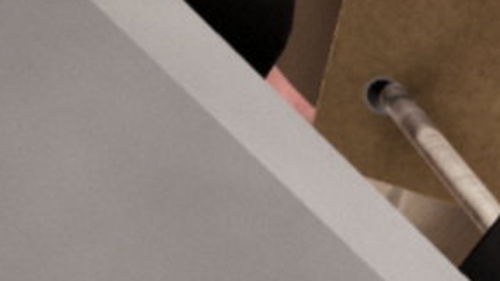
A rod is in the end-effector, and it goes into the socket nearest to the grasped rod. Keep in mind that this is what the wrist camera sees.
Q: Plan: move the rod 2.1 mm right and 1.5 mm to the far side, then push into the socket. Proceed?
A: No. That move goes the wrong way. Tilt the rod's rear end 25.4° left and 5.3° to the near side, pivoting on its leading end. Shift the rod 2.1 mm left and 1.5 mm to the far side. Then slide it straight in.
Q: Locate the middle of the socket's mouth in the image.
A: [383, 96]
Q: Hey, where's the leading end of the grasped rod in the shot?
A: [392, 96]
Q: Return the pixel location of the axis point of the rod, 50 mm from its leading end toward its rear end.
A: [483, 208]
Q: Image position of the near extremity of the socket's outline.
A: [385, 80]
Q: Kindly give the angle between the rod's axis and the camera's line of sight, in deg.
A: 35.1°
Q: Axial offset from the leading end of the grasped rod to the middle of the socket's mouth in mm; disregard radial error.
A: 3.0 mm
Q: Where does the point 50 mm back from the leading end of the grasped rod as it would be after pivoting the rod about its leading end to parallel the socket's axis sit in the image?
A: [382, 182]
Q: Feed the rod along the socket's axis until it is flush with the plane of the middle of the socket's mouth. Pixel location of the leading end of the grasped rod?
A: [393, 92]
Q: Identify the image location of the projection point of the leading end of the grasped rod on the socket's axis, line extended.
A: [383, 100]
